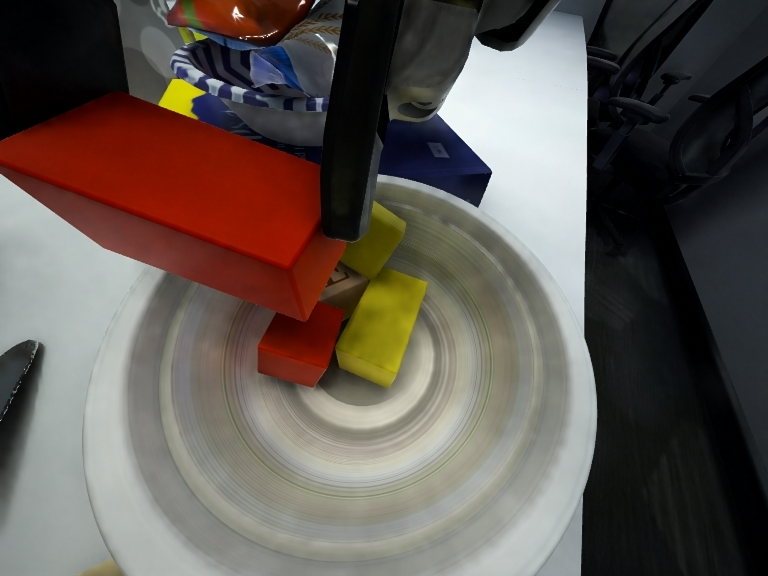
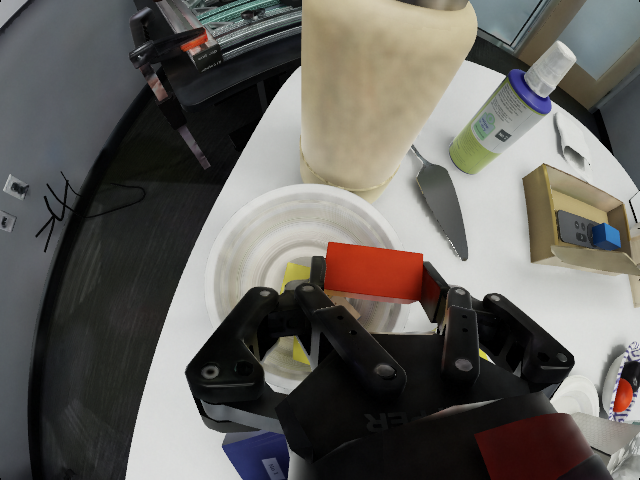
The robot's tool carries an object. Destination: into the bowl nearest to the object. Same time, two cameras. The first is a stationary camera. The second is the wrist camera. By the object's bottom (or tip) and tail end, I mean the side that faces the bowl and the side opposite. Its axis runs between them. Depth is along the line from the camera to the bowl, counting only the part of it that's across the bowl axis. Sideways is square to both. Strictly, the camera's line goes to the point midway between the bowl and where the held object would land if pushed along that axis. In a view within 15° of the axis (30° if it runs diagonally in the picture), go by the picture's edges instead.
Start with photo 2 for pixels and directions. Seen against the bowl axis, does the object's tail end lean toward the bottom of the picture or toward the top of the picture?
Up

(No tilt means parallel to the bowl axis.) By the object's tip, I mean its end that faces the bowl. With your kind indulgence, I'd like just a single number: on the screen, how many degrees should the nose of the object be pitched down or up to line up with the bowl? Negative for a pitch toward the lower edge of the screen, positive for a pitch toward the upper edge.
+5°

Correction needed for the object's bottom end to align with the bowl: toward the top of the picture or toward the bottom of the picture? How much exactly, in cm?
Down, 0.21 cm

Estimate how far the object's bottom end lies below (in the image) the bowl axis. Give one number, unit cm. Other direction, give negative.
-0.21

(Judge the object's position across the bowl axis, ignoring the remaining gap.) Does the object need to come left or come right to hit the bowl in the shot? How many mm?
Left, 39.8 mm
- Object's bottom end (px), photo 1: (237, 247)
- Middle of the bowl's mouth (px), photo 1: (366, 291)
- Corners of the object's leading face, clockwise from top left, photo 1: (103, 249), (181, 185), (346, 246), (306, 323)
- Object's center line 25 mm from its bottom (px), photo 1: (192, 173)
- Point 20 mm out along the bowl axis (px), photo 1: (369, 253)
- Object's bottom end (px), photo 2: (368, 278)
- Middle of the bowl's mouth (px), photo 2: (309, 283)
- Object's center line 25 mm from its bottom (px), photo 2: (374, 270)
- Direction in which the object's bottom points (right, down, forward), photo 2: [0.04, 0.33, 0.94]
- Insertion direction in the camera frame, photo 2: [-0.06, 0.24, 0.97]
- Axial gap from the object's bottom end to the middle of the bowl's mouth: 1.46 cm
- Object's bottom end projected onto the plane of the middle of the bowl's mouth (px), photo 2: (364, 281)
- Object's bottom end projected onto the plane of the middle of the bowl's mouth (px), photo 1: (255, 276)
